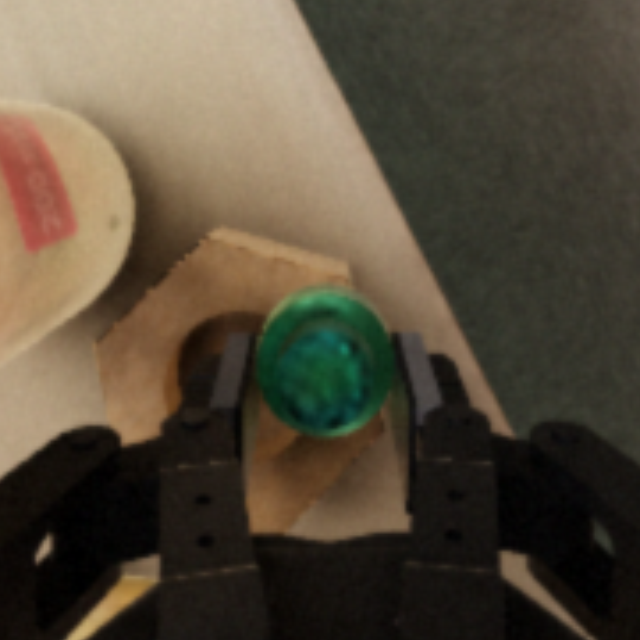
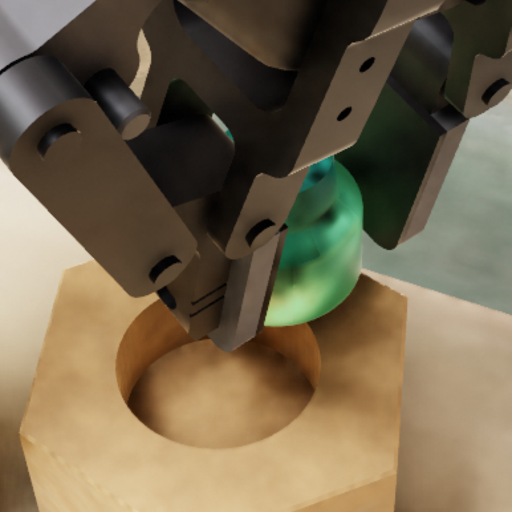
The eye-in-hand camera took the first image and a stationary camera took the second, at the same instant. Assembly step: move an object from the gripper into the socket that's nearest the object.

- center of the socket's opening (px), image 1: [238, 387]
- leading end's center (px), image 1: [325, 349]
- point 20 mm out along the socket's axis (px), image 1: [227, 412]

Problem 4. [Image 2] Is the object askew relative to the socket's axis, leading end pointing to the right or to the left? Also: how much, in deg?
1 degree left

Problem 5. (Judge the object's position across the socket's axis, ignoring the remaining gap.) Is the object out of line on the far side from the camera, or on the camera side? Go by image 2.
On the far side from the camera, 20 mm.

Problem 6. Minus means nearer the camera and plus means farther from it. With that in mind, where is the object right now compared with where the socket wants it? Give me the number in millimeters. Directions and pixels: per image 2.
+20 mm
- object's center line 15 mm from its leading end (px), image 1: [325, 364]
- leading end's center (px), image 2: [275, 261]

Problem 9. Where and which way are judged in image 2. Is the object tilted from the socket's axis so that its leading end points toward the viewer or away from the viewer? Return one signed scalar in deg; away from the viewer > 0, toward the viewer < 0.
0
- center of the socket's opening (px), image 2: [217, 361]
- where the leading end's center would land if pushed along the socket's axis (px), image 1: [325, 347]
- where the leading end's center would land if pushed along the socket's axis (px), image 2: [275, 271]
